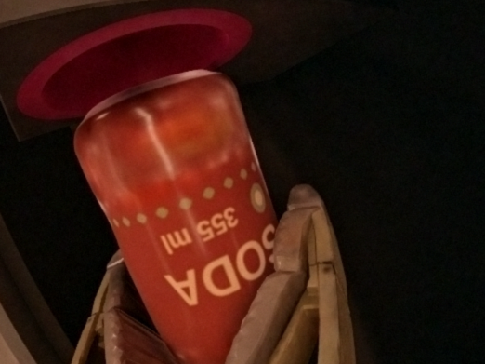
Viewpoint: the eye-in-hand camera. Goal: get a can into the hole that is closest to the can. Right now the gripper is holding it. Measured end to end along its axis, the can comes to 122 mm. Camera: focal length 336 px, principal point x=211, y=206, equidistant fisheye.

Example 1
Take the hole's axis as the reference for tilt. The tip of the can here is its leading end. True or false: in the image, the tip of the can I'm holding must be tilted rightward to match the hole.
True
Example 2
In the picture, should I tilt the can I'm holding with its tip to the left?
No
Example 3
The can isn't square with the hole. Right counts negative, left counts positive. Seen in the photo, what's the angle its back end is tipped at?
-2.9°
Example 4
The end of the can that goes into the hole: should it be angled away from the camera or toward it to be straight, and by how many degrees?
Away from the camera, 3.9°
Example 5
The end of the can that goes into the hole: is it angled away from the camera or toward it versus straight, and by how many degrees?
Toward the camera, 3.9°
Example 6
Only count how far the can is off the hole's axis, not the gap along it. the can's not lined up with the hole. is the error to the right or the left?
to the right
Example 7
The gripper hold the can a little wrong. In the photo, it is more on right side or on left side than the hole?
Right side
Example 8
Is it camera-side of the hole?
No.
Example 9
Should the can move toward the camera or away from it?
toward
